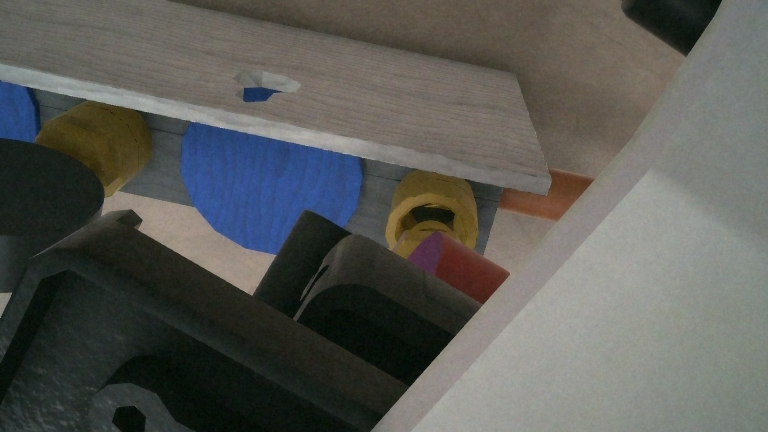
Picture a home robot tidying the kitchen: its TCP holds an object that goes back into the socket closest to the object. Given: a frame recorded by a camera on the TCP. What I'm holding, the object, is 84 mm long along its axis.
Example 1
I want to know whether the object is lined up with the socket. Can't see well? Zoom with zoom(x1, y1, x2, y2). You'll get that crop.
zoom(380, 170, 500, 290)
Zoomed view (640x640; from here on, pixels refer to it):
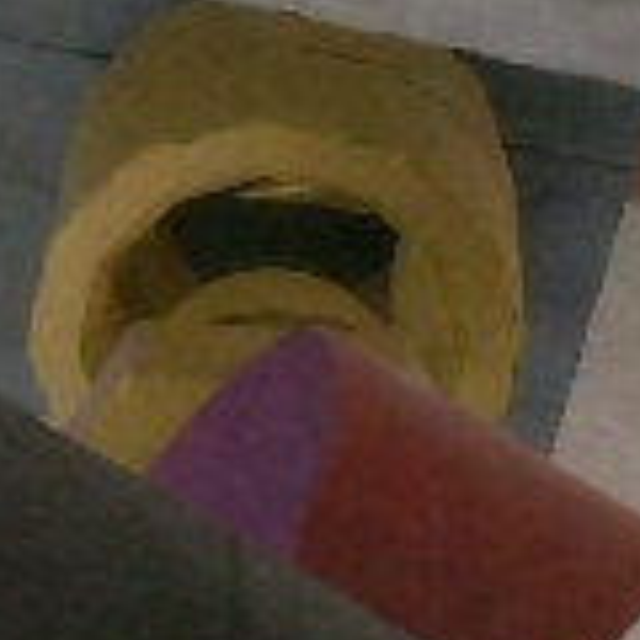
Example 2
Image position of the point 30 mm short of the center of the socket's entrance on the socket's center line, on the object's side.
(252, 613)
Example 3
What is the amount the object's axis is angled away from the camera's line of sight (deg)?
23
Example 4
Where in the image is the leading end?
(273, 375)
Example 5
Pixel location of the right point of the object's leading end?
(396, 385)
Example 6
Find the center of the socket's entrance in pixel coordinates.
(272, 346)
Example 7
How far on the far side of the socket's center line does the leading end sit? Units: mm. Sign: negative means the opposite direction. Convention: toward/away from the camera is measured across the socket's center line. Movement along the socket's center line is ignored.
-1
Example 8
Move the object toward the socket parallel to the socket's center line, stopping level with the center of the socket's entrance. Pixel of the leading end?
(275, 338)
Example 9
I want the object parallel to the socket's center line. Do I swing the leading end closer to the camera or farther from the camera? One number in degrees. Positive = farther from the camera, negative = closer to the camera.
-5
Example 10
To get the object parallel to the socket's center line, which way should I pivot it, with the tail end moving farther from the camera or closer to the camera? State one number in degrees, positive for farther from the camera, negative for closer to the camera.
5
